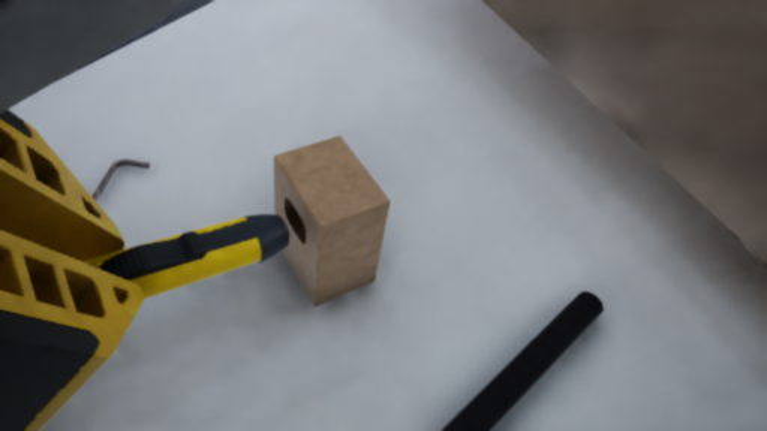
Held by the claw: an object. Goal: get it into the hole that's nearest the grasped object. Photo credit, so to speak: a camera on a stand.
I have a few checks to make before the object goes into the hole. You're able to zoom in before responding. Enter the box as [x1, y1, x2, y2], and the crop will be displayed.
[80, 100, 370, 390]
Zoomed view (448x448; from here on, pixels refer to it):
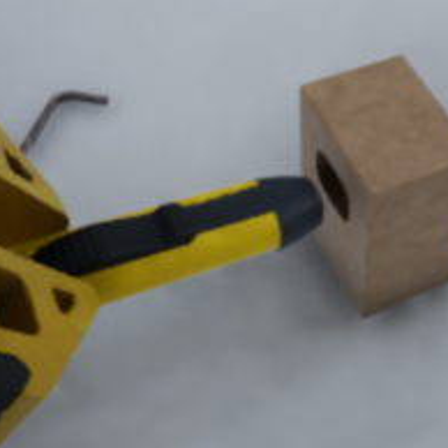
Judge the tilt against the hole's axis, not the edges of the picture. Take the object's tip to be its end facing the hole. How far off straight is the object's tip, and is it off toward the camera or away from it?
3°, away from the camera
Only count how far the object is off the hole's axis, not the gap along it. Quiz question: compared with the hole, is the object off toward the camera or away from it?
Toward it
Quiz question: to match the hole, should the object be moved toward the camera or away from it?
Away from it
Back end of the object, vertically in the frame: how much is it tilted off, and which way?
3°, up
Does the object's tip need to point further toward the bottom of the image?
No
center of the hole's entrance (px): [332, 185]
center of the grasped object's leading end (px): [315, 200]
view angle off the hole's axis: 73°
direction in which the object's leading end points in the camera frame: [0.84, -0.27, 0.46]
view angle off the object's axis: 72°
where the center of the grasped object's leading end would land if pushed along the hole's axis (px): [346, 189]
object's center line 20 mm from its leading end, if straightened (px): [217, 235]
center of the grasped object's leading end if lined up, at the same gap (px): [302, 196]
